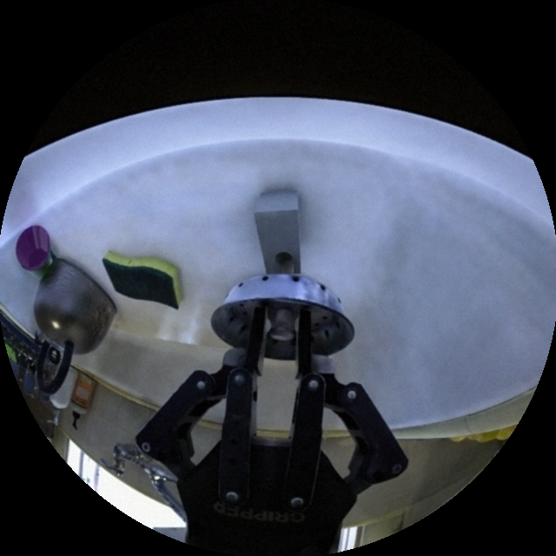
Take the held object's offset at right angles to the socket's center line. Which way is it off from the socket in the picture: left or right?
Right

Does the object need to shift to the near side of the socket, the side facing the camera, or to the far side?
near

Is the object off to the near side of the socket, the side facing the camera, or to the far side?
far

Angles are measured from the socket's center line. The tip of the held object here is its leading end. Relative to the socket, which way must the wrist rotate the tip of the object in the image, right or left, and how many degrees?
Left, 2 degrees

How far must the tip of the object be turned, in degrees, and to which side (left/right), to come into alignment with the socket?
2 degrees, left
